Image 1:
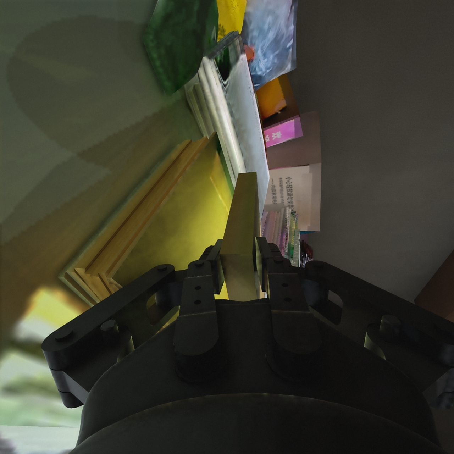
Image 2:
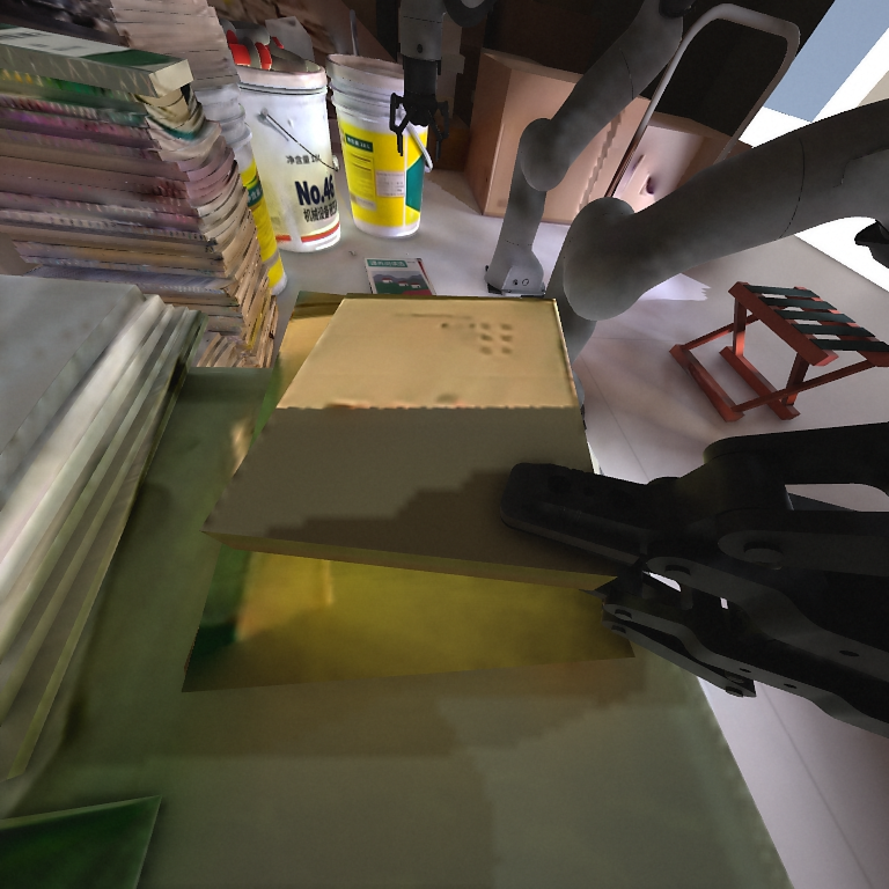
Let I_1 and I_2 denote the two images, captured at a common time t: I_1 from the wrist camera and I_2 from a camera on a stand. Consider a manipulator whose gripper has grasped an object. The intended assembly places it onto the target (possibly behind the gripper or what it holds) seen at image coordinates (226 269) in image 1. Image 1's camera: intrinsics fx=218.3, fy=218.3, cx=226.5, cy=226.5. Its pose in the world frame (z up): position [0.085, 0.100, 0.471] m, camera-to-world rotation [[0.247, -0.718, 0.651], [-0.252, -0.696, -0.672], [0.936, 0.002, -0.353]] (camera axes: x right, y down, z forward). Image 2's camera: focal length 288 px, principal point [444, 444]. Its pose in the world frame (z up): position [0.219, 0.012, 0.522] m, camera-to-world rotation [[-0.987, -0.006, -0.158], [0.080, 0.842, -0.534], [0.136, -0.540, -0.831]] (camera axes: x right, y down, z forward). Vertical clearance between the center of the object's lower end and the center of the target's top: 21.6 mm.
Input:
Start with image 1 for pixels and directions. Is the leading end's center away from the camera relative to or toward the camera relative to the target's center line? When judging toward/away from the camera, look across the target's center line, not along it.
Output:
Toward
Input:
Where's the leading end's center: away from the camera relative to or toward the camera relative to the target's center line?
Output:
Toward
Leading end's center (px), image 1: [242, 271]
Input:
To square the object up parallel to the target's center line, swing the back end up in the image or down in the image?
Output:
Down
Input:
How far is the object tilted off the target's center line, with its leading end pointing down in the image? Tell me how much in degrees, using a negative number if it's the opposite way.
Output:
5
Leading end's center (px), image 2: [432, 406]
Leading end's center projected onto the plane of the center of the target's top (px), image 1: [222, 270]
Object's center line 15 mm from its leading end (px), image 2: [430, 384]
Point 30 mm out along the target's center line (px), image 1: [252, 271]
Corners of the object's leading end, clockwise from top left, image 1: [238, 172], [251, 277], [246, 380], [218, 256]
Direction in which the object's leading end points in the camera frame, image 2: [0.03, 0.61, 0.79]
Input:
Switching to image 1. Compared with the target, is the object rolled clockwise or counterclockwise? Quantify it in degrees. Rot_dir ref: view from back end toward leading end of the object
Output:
Clockwise, 11°
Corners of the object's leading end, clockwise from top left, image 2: [355, 320], [547, 327], [597, 591], [227, 549]
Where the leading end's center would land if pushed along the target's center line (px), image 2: [428, 430]
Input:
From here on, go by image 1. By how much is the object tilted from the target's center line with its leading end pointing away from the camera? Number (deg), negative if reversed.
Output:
-9
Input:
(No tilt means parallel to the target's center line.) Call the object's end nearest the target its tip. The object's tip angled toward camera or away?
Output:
toward
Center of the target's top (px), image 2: [416, 418]
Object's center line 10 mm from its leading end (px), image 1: [252, 271]
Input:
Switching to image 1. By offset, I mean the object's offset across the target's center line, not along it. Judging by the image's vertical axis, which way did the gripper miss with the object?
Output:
Down
